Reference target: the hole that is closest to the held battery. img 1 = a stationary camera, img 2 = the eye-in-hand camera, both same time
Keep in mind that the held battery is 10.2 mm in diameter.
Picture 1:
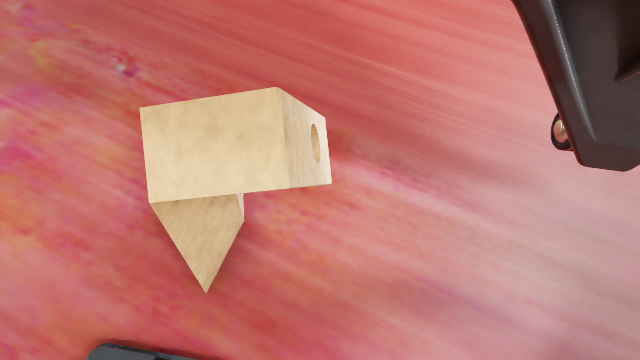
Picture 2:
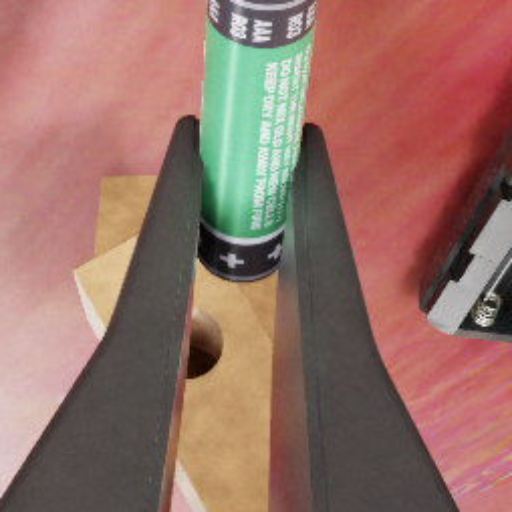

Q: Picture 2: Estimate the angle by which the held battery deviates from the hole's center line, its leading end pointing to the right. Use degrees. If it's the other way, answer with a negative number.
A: -2
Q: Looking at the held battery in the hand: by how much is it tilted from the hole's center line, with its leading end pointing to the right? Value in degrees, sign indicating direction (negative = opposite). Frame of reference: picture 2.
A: -2
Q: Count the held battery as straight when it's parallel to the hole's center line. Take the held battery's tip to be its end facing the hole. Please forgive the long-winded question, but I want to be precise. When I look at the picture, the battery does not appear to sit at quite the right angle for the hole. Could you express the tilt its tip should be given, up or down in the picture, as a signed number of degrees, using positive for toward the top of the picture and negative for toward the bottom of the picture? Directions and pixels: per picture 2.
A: +20°
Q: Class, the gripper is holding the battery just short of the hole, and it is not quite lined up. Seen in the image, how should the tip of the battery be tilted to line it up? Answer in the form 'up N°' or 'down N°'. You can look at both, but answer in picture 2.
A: up 20°
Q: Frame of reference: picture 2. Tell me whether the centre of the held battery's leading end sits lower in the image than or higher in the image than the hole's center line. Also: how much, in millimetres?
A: Lower, 3.9 mm
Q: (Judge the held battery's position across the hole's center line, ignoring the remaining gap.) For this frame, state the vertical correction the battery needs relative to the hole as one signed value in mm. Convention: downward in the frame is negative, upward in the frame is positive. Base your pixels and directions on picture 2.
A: +3.9 mm
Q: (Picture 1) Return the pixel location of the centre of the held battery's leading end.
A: [557, 127]
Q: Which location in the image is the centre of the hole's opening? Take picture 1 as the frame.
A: [315, 143]
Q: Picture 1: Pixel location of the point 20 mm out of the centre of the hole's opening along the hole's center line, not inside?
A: [390, 134]
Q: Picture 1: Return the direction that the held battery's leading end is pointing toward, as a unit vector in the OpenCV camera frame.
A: [-0.99, -0.10, -0.08]
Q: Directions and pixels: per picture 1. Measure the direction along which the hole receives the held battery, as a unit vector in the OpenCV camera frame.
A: [-0.97, 0.11, 0.20]
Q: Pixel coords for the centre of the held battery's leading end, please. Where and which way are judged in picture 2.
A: [239, 254]
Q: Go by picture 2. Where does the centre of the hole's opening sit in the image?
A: [186, 342]
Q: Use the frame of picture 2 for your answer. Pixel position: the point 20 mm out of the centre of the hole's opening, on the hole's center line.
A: [184, 307]
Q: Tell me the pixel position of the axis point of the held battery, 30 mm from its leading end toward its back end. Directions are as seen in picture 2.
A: [256, 66]
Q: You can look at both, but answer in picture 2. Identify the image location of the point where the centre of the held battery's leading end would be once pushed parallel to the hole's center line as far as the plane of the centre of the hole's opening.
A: [231, 368]
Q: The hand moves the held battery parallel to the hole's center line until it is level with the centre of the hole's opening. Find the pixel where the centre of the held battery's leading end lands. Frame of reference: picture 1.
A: [311, 156]
